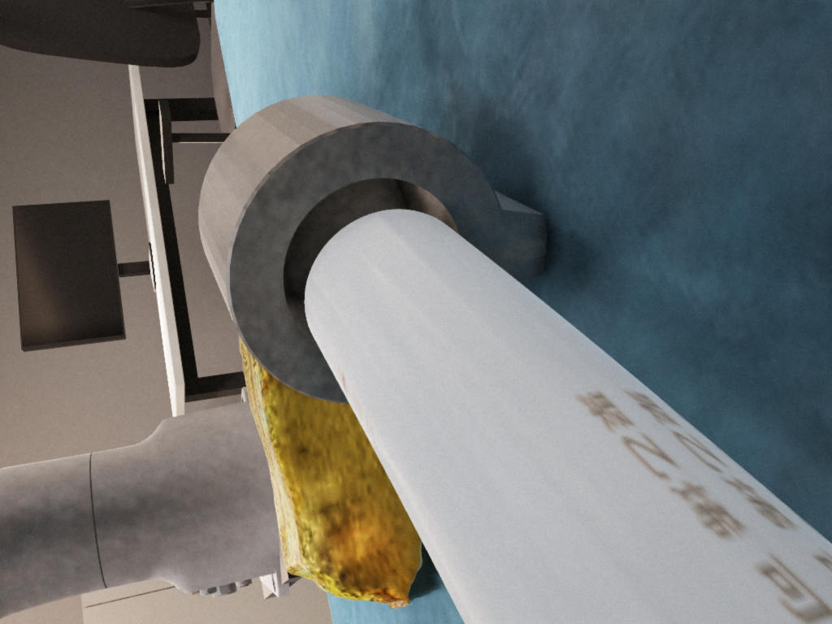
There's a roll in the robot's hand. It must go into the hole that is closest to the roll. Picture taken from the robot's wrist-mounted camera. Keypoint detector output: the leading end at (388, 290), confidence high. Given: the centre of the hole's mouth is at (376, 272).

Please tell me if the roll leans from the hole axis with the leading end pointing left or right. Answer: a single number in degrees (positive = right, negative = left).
+1

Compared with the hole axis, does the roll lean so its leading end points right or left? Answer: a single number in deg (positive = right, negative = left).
+1

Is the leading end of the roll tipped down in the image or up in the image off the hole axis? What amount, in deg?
up, 3 degrees

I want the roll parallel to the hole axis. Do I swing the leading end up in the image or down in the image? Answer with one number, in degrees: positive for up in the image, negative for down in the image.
-3

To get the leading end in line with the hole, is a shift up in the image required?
yes

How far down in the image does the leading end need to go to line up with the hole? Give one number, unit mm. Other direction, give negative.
-2.0
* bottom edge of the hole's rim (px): (378, 358)
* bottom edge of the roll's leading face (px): (387, 365)
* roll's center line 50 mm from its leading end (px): (482, 407)
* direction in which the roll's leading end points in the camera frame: [-0.34, -0.41, 0.84]
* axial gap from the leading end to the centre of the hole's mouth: 6.4 mm
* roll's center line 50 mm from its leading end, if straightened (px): (488, 391)
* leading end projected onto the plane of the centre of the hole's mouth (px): (378, 280)
